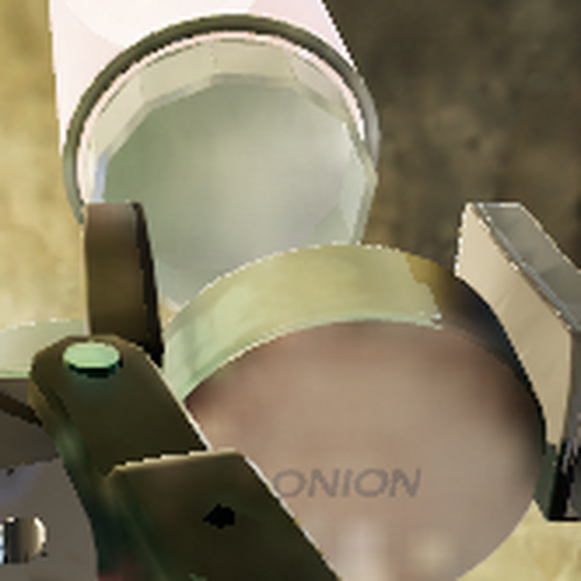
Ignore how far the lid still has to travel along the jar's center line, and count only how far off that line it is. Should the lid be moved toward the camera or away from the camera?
toward the camera
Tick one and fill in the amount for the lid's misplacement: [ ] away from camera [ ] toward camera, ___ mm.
Away from camera, 10 mm
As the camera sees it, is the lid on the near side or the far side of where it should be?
the far side
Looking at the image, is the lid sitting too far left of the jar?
No
